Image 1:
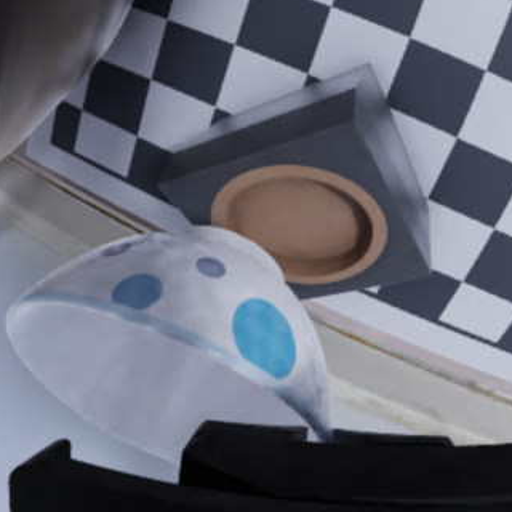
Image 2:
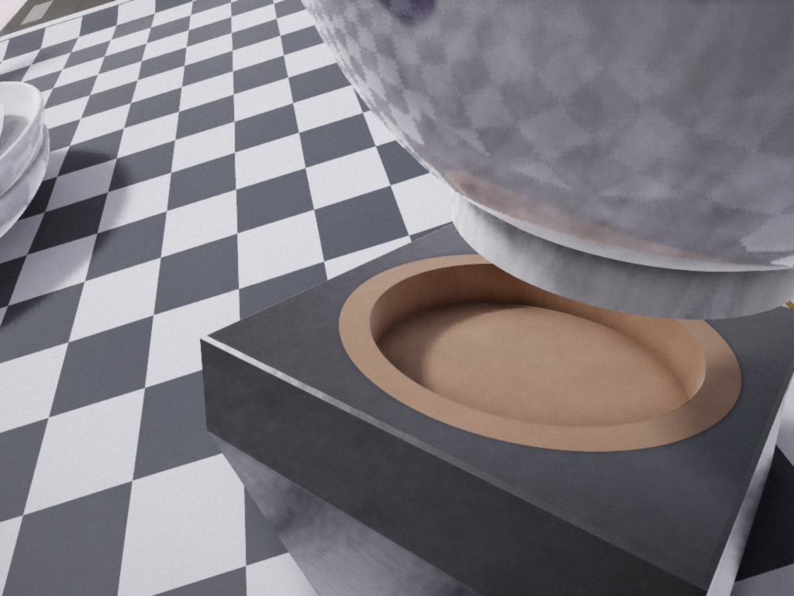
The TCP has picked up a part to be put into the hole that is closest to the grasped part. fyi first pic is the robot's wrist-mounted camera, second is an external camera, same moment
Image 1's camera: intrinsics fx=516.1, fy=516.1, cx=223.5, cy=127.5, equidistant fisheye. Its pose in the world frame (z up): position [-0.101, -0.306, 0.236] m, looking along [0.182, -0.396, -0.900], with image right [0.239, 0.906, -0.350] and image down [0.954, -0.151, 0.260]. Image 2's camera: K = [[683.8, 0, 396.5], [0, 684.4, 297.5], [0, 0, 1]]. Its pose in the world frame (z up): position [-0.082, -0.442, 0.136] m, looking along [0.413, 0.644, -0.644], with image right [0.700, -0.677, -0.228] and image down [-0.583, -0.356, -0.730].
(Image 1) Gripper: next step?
Swing the part's tail end 7 degrees to the right and 2 degrees further from the camera, pivoting on its leading end. Shift the part 0.027 m to the right and 0.004 m further from the camera. Then guide it straight in.
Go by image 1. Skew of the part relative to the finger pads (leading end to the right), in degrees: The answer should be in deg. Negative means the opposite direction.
9
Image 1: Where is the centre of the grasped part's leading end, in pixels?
[222, 271]
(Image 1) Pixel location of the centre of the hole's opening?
[297, 231]
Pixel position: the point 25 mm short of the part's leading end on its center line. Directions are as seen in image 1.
[199, 319]
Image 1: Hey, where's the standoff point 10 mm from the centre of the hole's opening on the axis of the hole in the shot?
[294, 249]
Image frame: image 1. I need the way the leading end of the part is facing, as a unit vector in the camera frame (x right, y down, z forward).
[0.34, -0.55, 0.76]
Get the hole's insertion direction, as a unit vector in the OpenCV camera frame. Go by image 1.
[0.23, -0.61, 0.76]
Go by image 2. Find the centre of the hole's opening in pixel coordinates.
[532, 328]
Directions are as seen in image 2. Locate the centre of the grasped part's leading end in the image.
[620, 224]
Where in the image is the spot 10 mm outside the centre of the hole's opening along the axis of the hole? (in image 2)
[539, 284]
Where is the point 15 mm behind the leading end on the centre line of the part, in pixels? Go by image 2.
[646, 127]
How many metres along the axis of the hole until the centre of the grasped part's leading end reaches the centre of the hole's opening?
0.032 m
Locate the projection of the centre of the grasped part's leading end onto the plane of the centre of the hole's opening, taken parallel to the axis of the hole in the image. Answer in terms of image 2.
[582, 403]
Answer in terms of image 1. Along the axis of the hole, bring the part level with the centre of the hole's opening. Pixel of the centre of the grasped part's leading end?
[239, 213]
